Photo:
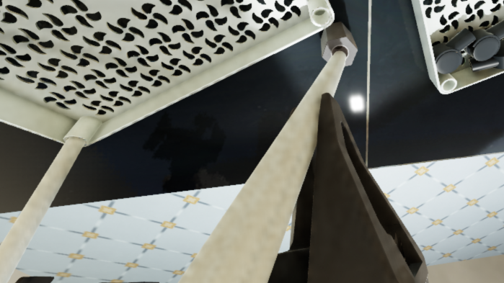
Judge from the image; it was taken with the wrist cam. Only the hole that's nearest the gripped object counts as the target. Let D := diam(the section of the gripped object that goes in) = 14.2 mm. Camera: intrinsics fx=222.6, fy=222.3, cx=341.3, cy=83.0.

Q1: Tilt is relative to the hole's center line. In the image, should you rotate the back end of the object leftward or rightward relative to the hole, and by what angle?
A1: Rightward, 10°
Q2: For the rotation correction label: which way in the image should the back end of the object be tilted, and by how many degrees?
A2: Right, 10°
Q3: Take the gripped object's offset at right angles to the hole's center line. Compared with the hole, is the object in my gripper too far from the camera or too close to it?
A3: It's too far from the camera.
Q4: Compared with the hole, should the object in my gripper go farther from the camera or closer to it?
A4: It should go closer to the camera.
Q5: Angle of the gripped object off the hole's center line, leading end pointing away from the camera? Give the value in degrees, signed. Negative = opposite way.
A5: +14
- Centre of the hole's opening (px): [339, 53]
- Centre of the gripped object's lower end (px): [339, 57]
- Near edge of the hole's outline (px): [338, 45]
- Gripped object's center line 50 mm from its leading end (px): [331, 73]
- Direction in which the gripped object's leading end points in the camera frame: [0.11, -0.35, 0.93]
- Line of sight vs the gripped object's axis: 16°
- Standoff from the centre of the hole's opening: 4.1 mm
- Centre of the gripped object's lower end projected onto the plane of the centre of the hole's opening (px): [339, 55]
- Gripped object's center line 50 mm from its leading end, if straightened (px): [346, 85]
